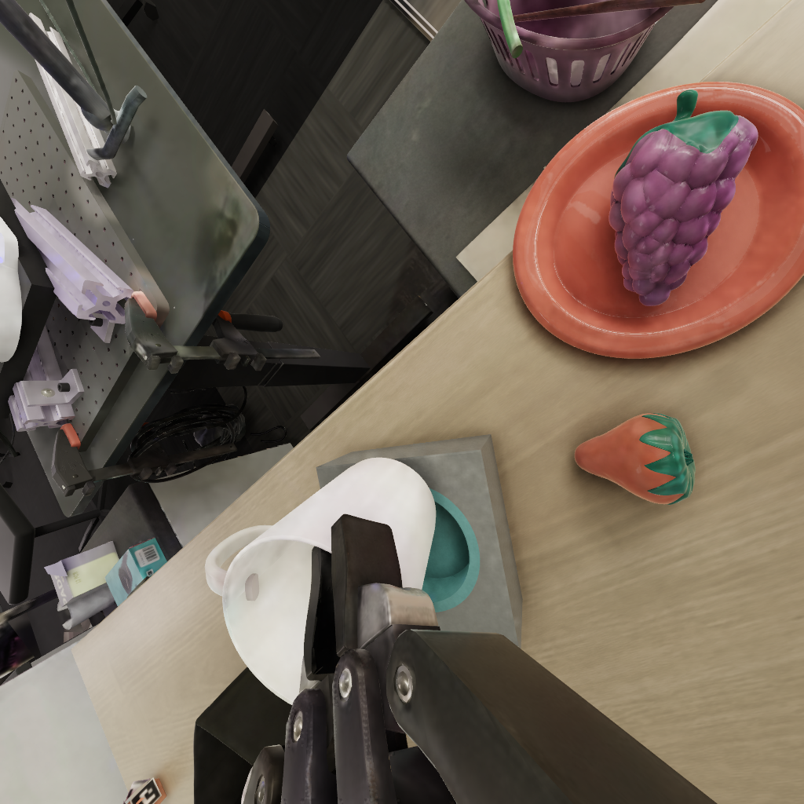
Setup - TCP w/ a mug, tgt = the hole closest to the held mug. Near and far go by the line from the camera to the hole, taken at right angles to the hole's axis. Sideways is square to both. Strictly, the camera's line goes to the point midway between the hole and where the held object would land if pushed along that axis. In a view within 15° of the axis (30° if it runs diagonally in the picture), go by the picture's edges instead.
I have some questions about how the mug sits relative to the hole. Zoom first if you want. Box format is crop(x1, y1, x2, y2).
crop(200, 320, 560, 680)
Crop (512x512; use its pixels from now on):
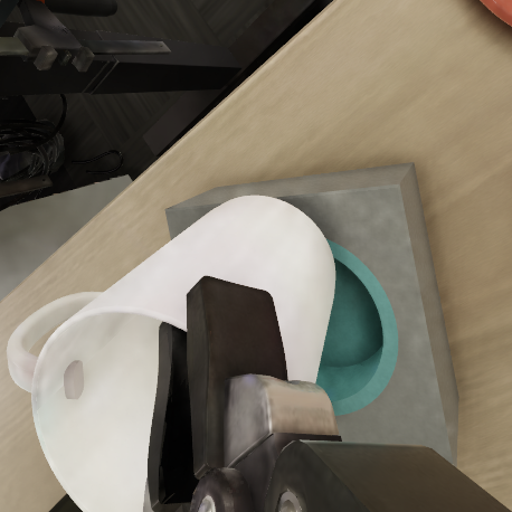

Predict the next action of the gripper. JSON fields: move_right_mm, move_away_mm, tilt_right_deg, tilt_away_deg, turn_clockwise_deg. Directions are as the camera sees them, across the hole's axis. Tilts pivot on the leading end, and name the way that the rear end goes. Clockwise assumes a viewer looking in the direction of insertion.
{"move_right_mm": 29.3, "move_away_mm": 10.9, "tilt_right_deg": -10, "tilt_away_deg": -1, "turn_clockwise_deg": 0}
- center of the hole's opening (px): (305, 324)
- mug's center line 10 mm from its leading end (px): (255, 278)
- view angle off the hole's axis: 37°
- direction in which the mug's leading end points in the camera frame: [0.27, -0.20, 0.94]
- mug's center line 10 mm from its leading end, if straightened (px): (252, 275)
